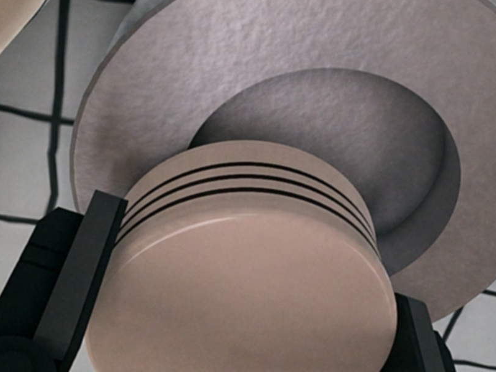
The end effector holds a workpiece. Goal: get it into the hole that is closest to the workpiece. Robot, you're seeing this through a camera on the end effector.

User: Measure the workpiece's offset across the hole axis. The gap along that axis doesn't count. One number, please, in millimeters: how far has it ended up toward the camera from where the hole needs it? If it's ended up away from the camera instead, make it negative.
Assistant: -12.5 mm
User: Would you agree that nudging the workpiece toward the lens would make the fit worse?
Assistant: No
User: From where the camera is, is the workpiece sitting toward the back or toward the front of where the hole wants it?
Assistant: back
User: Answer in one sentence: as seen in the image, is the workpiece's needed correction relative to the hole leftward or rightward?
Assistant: Its needed correction is rightward.
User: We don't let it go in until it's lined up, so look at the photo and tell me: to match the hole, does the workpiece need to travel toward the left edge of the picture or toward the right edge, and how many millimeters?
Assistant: Toward the right edge, 19.0 mm
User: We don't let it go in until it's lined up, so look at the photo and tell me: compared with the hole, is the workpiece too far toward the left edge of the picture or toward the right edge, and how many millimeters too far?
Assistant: Toward the left edge, 19.0 mm
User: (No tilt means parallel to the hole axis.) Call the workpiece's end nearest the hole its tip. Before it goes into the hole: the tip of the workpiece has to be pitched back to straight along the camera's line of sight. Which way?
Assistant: Toward the lens
